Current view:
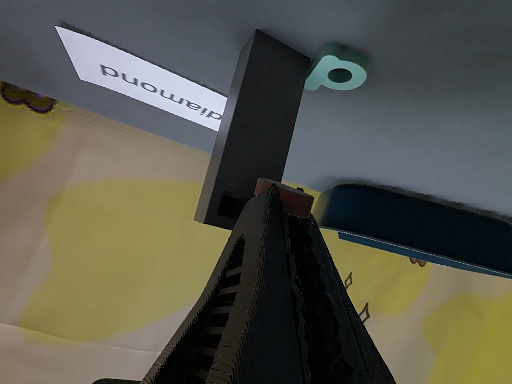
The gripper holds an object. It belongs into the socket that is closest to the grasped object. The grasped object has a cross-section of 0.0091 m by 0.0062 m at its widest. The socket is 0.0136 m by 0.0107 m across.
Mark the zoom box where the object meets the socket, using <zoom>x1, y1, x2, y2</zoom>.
<zoom>170, 90, 340, 260</zoom>
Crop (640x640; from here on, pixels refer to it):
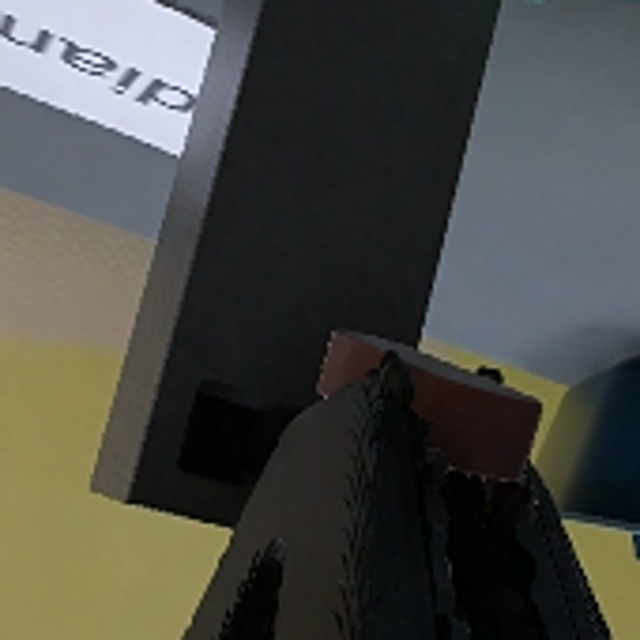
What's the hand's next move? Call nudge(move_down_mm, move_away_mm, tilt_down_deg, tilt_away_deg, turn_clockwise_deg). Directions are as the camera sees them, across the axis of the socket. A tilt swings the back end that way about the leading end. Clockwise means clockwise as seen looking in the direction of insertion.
nudge(7.4, -4.1, -13, 4, 4)
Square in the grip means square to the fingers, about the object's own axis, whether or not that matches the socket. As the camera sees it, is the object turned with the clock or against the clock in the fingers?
against
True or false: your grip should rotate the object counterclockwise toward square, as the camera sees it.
False
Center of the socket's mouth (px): (244, 438)
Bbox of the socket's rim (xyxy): [175, 376, 309, 498]
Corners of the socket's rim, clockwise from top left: (200, 376), (309, 408), (286, 498), (175, 469)
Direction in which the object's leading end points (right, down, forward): [-0.33, -0.20, 0.92]
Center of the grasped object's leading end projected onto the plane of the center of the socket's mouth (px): (277, 372)
